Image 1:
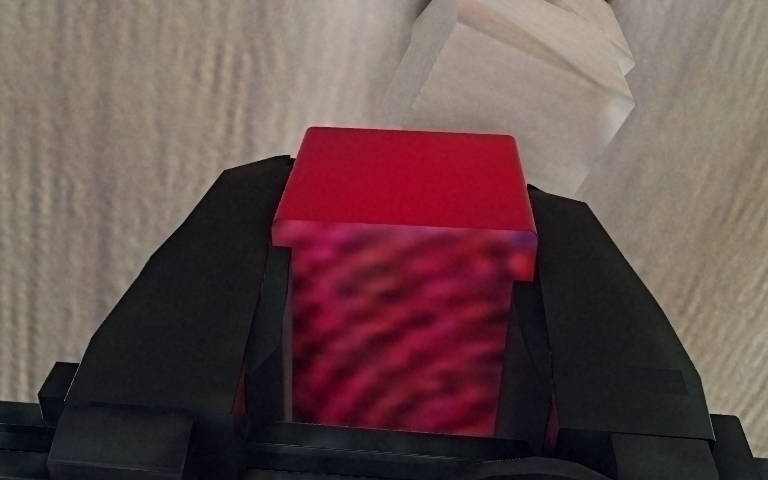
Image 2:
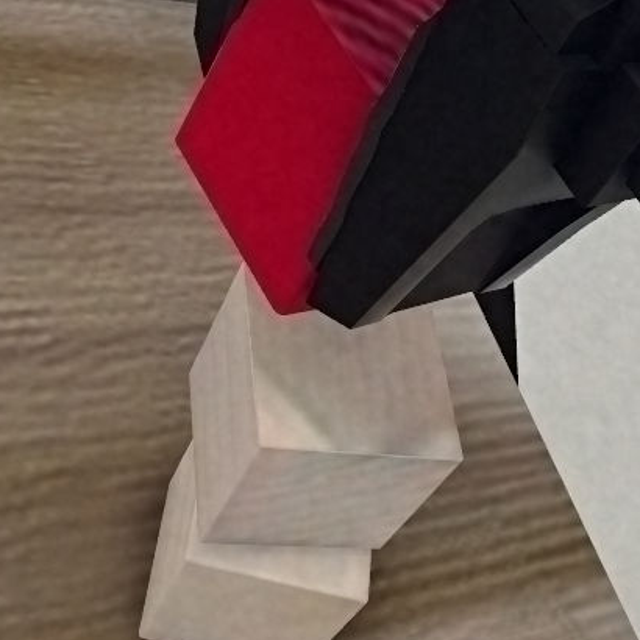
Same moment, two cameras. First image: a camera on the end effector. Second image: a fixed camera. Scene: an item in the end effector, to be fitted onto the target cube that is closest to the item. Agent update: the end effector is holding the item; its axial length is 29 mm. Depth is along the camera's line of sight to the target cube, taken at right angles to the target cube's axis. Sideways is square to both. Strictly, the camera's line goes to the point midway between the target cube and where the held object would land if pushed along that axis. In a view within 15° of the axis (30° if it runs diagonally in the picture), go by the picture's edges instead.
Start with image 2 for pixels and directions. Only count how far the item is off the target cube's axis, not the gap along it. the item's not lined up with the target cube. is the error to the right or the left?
to the left
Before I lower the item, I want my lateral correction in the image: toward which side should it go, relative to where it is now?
The right.
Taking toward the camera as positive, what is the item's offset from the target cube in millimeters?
-3.7 mm
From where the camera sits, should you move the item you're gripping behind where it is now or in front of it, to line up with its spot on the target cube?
In front
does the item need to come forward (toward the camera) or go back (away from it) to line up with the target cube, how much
forward, 3.7 mm
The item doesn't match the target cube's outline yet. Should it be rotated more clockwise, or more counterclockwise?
It should be rotated more clockwise.
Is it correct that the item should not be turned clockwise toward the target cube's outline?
No
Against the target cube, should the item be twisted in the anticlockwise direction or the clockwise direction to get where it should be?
clockwise
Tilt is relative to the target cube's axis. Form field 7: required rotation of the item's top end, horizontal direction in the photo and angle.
Left, 4°
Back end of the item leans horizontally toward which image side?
Right
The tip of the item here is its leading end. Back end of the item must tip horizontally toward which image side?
Left
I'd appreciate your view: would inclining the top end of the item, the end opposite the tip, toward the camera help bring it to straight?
Yes
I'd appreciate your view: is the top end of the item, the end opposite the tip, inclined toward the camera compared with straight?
No
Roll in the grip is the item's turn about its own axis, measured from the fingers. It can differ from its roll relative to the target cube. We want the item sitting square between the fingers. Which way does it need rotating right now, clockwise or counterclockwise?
It needs rotating clockwise, by 2°.
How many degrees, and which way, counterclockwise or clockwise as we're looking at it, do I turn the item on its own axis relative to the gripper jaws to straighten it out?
2 degrees clockwise
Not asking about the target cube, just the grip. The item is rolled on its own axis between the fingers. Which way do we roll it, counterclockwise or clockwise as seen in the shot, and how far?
Clockwise, 2°
